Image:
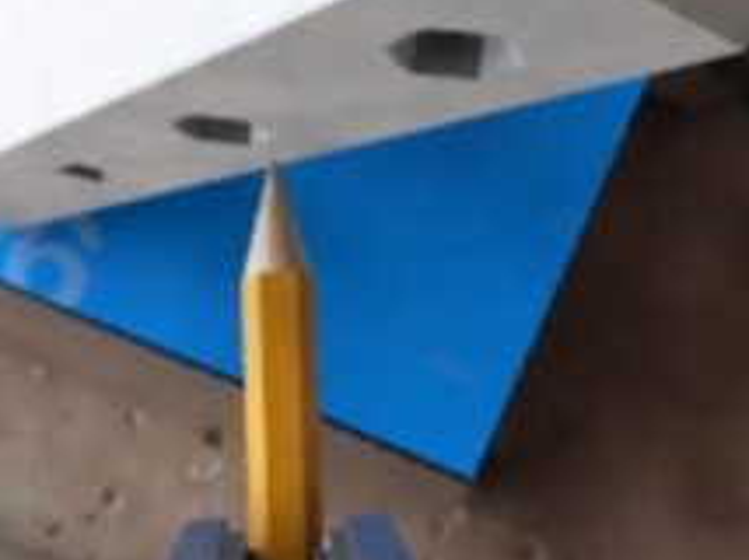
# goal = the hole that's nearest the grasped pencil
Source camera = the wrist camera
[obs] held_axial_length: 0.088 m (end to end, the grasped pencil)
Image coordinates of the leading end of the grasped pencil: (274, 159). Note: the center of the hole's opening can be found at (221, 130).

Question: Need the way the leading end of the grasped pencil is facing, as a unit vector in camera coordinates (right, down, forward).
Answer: [-0.03, -1.00, -0.03]
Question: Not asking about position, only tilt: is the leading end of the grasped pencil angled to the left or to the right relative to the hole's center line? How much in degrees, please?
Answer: 8° left
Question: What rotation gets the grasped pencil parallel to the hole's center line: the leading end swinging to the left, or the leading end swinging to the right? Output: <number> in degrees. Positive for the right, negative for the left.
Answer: 8
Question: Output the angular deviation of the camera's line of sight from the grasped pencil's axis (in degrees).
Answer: 76
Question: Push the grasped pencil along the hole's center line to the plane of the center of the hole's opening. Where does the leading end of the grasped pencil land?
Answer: (275, 145)
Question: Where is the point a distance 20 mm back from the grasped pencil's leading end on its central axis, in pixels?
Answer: (280, 352)
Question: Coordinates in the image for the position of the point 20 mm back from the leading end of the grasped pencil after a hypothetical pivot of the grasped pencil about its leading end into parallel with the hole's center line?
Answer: (252, 351)
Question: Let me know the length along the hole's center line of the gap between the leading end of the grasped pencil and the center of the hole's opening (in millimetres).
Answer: 1.5
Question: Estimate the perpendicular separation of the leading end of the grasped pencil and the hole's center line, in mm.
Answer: 6.3
